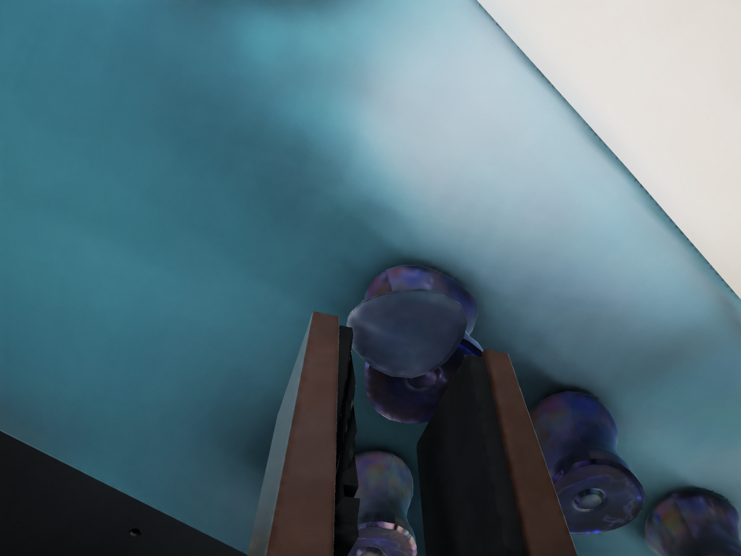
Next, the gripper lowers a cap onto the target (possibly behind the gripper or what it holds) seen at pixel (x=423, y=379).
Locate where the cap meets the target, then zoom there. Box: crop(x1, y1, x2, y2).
crop(200, 140, 610, 550)
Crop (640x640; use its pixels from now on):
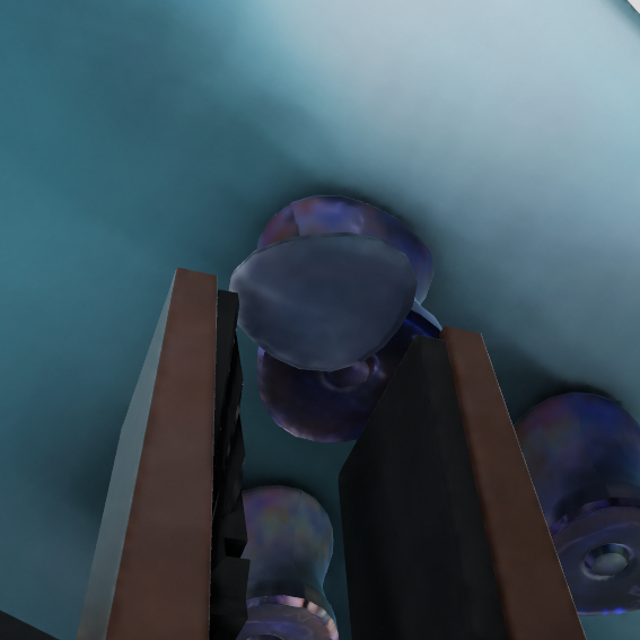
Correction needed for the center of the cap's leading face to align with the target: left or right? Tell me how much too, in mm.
2.0 mm right
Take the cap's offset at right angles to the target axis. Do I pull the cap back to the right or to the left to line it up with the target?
right
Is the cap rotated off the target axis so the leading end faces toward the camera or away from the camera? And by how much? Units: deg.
7° toward
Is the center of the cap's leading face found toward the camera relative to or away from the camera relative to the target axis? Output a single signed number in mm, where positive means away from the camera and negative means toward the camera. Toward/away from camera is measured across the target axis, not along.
-12.7
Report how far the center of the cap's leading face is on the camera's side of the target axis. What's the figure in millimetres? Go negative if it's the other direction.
12.7
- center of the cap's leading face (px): (322, 297)
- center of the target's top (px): (349, 373)
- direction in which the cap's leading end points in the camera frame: [-0.03, -0.63, 0.78]
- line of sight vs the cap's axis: 43°
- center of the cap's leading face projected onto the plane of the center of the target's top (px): (321, 286)
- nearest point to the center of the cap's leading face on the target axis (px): (350, 384)
